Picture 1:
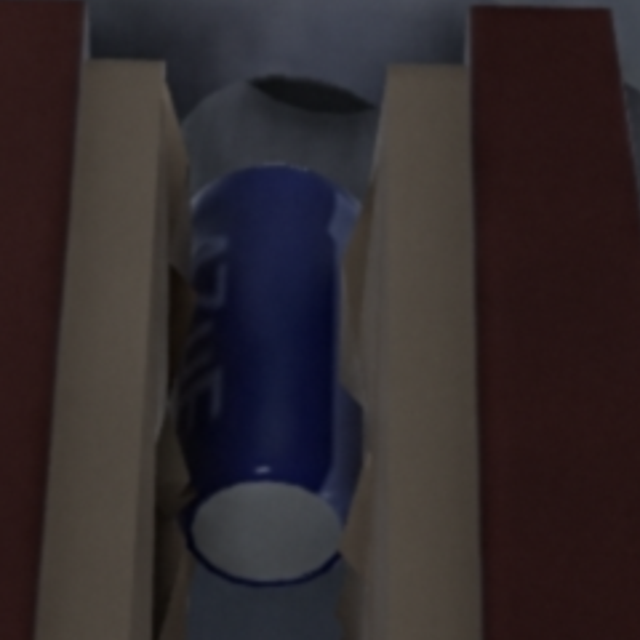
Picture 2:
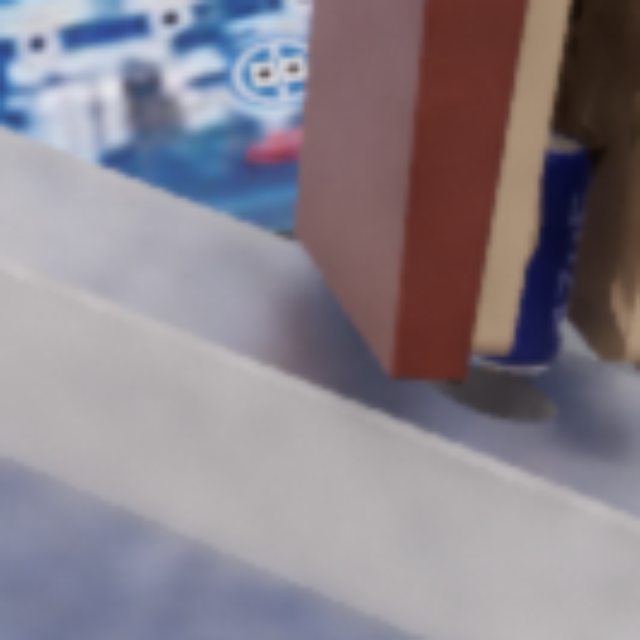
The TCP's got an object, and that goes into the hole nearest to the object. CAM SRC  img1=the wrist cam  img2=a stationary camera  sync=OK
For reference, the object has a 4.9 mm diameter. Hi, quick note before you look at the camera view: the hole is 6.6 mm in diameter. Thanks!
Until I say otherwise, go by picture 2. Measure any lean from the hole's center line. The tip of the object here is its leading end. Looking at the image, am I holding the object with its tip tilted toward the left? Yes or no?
No
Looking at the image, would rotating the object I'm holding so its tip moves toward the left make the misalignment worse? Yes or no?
No
